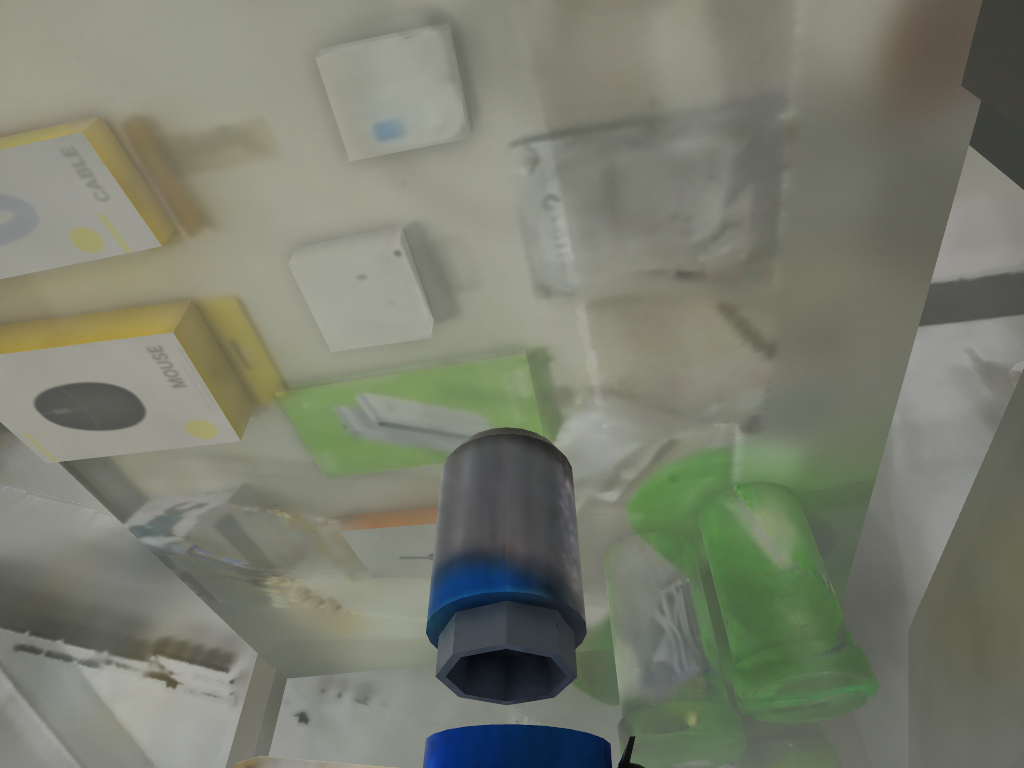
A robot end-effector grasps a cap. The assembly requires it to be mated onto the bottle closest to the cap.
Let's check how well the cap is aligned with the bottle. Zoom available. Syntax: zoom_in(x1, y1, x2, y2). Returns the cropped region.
zoom_in(360, 508, 620, 768)
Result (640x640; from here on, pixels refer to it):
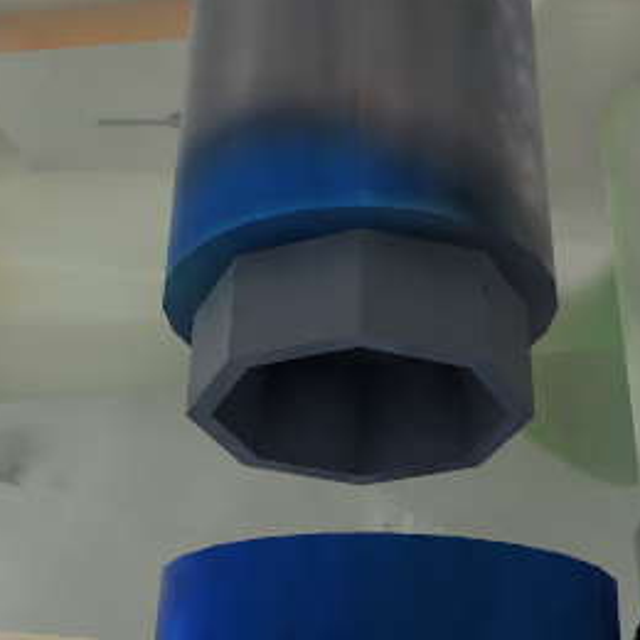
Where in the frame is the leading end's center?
(388,586)
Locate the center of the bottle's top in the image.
(359,417)
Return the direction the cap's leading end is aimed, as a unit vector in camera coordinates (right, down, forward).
[0.02, -0.77, 0.64]
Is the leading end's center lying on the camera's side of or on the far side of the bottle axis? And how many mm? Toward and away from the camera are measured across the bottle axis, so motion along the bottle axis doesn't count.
far side, 2.1 mm
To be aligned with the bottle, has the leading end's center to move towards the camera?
yes
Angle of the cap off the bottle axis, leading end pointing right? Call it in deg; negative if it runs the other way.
1.5
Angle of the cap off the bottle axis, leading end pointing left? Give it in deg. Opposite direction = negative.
-1.5
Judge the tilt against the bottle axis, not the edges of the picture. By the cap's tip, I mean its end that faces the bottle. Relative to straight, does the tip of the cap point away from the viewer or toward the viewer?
toward
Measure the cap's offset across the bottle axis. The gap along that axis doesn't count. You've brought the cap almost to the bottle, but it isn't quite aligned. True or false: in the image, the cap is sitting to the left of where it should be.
False
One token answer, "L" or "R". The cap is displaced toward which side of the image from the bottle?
R
